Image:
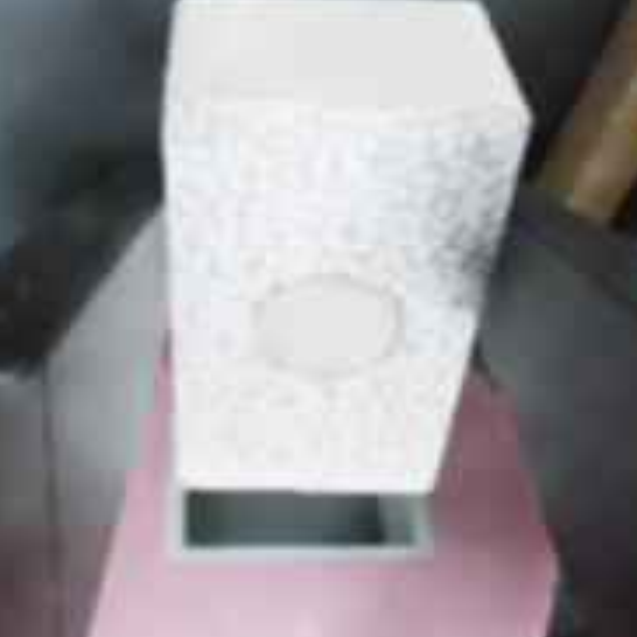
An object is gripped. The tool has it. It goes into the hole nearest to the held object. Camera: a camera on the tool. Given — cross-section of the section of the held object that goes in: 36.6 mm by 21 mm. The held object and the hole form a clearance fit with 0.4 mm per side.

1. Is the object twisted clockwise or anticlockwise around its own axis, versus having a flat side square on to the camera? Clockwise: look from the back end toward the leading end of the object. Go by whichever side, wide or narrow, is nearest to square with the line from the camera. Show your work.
Across its leading end, its midline runs from [182, 422] to [419, 428]
Square to the camera, that would run from [184, 408] to [420, 443]
So it's rolled about 8° anticlockwise
So: Anticlockwise

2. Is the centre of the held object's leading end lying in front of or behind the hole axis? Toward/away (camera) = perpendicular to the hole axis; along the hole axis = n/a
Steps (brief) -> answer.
Leading end at [300, 425], hole at [293, 480]
Gap along the axis ≈ 19.6 mm
Pushed straight in, it lands at [292, 494]
Its miss has a component of 13.3 px toward the viewer
Scale that way ≈ 5.75 px/mm
Offset = 13.3 / 5.75 = 2.3 mm
So: In front

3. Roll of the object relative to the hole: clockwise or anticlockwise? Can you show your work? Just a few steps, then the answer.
Across its leading end, its midline runs from [182, 422] to [419, 428]
Matched to the hole, that would run from [181, 426] to [418, 424]
So it's rolled about 2° clockwise
So: Clockwise

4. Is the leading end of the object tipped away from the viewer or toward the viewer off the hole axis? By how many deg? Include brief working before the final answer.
Leading end at [300, 425]
50 mm back along its center line: [326, 182]
If it were straight, that would be at [328, 183]
The difference has a component of 0.3 px away from the viewer
At about 5.69 px/mm, that's 0.3 / 5.69 = 0.1 mm
Its back end leans asin(0.1 / 50) = 0° that way
So: 0°
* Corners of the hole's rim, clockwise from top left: [184, 422], [393, 421], [415, 545], [180, 548]
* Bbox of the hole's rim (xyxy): [180, 421, 415, 548]
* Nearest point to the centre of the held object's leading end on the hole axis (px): [301, 412]
